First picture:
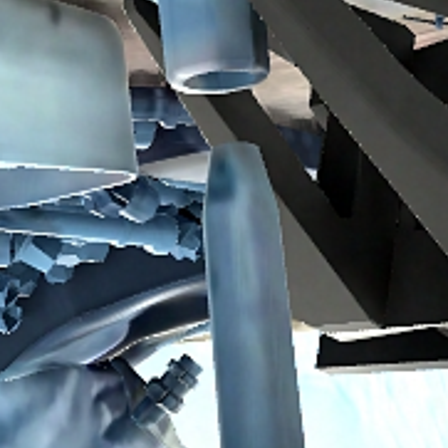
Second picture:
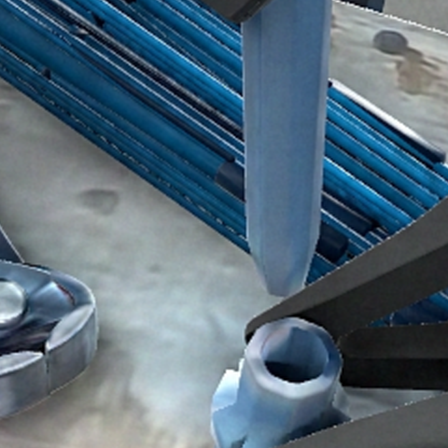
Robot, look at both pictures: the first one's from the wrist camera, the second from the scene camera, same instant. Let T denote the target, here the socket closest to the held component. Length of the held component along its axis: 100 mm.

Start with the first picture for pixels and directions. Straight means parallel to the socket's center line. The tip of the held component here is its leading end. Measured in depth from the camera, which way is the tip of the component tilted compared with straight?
Away from the camera
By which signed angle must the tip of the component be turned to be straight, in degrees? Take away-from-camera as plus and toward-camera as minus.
-9°
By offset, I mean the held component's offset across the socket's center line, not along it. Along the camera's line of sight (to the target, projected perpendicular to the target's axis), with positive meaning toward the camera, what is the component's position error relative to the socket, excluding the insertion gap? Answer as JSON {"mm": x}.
{"mm": 5.9}
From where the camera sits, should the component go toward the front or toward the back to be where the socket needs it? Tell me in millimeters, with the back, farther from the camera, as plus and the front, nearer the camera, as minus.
+5.9 mm
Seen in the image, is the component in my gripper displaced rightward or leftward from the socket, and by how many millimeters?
Rightward, 1.0 mm
